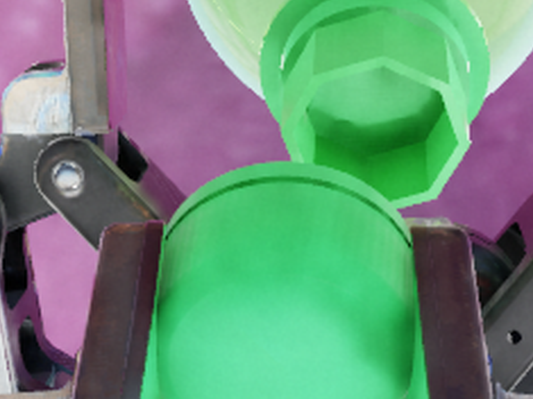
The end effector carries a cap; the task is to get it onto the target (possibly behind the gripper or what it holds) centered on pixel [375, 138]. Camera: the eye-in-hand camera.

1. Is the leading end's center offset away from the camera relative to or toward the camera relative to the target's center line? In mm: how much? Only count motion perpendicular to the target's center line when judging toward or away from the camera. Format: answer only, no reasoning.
Toward, 0.4 mm

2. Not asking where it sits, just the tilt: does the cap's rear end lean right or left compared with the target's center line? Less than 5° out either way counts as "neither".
neither

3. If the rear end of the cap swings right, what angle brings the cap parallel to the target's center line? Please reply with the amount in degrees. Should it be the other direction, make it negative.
-0.1

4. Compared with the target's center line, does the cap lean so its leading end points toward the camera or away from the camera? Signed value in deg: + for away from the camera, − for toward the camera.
-1.2

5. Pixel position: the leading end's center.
[288, 268]

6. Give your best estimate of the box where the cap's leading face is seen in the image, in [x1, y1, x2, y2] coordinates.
[158, 160, 418, 368]

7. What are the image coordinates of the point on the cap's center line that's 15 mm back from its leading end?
[282, 356]

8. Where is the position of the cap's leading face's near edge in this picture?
[289, 160]

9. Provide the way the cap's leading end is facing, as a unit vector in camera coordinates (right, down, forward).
[-0.02, -0.49, 0.87]

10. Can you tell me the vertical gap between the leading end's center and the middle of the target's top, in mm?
28.7 mm

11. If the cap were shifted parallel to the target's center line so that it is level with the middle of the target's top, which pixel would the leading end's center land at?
[297, 133]

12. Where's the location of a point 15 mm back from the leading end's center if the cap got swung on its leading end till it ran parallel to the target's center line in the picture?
[282, 353]

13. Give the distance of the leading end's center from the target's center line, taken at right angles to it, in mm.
10.1 mm
